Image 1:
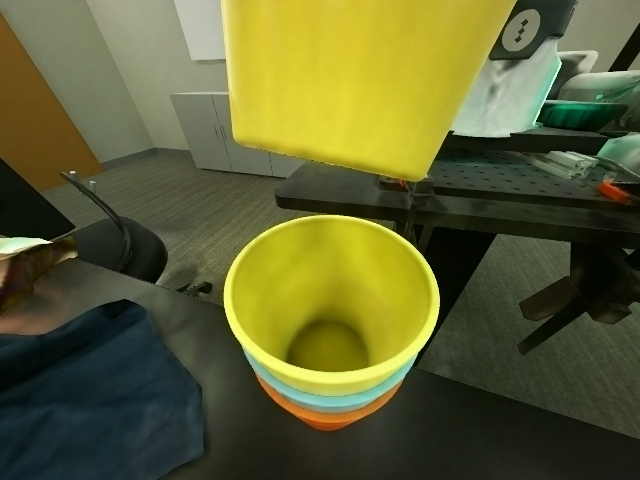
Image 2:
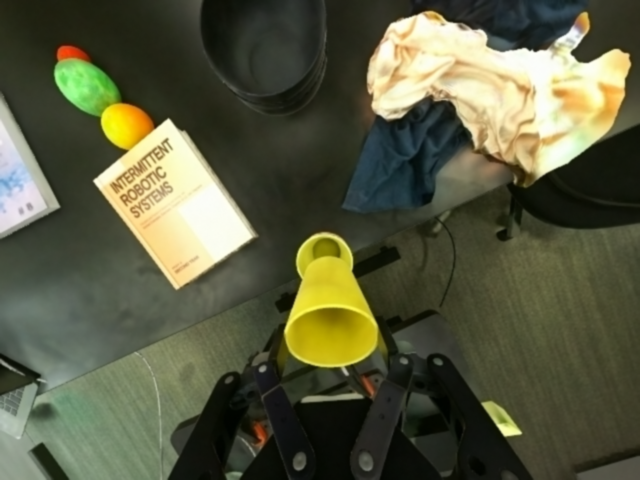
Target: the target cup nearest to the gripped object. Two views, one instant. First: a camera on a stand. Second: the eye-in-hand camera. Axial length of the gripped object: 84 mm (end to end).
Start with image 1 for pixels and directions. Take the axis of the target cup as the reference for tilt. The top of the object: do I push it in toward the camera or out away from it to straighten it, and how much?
In toward the camera, 18 degrees

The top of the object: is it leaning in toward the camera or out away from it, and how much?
Out away from the camera, 18 degrees

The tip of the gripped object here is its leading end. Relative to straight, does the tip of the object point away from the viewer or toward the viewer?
toward

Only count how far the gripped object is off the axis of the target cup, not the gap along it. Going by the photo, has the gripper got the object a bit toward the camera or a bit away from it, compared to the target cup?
A bit away from the camera, 8.3 mm.

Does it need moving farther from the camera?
No.

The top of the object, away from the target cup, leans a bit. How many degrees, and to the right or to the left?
11° to the right

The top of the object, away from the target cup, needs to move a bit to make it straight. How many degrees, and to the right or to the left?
11° to the left

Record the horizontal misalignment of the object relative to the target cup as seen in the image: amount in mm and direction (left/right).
0.8 mm left

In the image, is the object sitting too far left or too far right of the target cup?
Left

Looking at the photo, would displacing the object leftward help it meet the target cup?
No
